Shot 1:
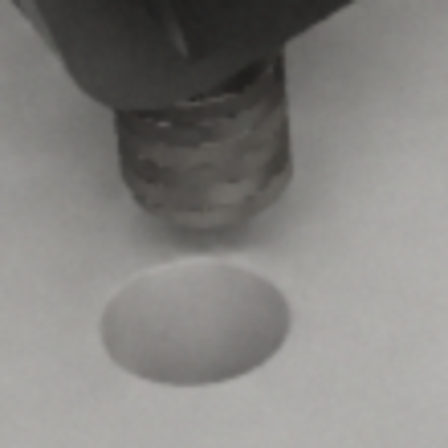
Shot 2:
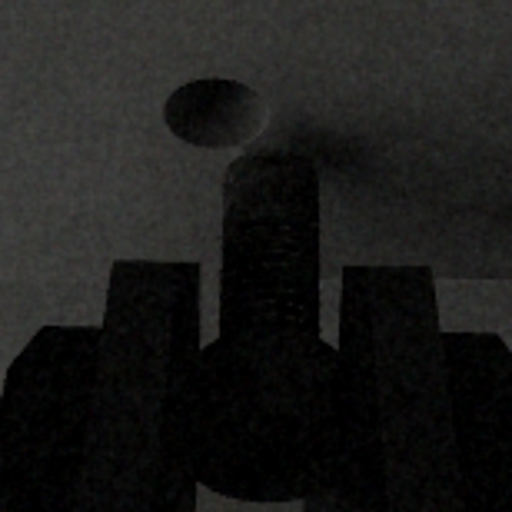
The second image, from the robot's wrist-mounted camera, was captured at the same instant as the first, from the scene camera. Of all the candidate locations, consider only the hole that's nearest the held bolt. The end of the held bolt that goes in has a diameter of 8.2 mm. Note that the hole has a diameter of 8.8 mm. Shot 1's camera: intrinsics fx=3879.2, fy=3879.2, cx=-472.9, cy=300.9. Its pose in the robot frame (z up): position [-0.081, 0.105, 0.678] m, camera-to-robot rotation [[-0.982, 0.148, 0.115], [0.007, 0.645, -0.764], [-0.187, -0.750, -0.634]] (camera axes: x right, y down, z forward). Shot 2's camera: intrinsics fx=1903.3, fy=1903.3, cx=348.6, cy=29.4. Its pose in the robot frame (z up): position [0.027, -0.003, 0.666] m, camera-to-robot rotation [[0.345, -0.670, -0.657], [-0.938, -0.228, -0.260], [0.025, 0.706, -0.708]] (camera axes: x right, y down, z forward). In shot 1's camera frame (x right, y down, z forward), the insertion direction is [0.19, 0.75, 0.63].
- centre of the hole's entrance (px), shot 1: (194, 320)
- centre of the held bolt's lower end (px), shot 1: (206, 172)
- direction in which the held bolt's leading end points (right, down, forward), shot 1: [0.18, 0.75, 0.64]
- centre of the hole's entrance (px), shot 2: (216, 115)
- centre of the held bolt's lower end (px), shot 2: (271, 178)
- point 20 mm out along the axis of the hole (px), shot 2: (210, 300)
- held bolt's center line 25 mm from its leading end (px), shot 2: (268, 424)
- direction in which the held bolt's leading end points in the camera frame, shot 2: [-0.02, -0.71, 0.71]
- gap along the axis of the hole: 4 mm
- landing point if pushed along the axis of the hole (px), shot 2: (271, 141)
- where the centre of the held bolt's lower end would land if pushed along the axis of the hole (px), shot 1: (213, 240)
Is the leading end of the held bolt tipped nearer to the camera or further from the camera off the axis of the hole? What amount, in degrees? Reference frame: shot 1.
0°
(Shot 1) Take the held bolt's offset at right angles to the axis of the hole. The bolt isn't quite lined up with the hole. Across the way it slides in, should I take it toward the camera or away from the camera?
toward
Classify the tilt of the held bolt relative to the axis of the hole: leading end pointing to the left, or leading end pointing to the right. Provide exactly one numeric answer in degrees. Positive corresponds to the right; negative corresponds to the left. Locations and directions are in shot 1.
0
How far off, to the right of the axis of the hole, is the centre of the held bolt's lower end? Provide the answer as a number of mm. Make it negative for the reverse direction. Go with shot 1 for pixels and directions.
1
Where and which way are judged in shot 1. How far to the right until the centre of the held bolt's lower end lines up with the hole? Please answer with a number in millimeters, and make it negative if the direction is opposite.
-1
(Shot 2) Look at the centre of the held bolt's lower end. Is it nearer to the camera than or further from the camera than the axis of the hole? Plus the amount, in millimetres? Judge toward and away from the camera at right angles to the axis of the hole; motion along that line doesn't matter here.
further, 3 mm
